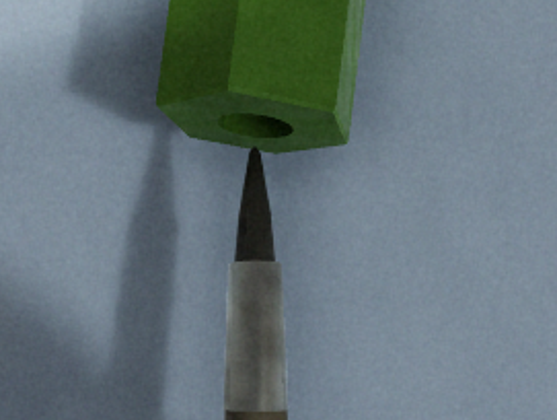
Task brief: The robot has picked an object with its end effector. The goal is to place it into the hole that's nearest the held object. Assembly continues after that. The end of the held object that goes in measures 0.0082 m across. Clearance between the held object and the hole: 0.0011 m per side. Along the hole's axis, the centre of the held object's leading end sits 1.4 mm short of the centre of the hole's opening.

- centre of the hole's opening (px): [254, 126]
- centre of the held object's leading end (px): [254, 145]
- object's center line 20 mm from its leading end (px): [255, 287]
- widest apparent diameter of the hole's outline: 77 px
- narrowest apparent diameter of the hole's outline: 23 px
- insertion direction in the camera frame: [0.13, -0.99, 0.06]
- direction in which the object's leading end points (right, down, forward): [0.00, -1.00, 0.08]
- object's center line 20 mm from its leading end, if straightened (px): [236, 286]
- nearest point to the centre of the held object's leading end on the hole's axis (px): [253, 136]

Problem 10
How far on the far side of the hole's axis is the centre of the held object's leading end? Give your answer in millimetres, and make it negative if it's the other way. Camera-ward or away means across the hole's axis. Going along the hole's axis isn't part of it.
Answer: 4.3

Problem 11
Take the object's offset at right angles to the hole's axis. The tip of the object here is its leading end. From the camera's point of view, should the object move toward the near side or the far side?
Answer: Toward the near side.

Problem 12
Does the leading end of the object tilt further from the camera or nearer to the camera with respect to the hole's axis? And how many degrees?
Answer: 1° further

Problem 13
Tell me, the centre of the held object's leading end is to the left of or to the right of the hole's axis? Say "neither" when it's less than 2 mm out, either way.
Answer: neither
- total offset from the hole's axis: 4.3 mm
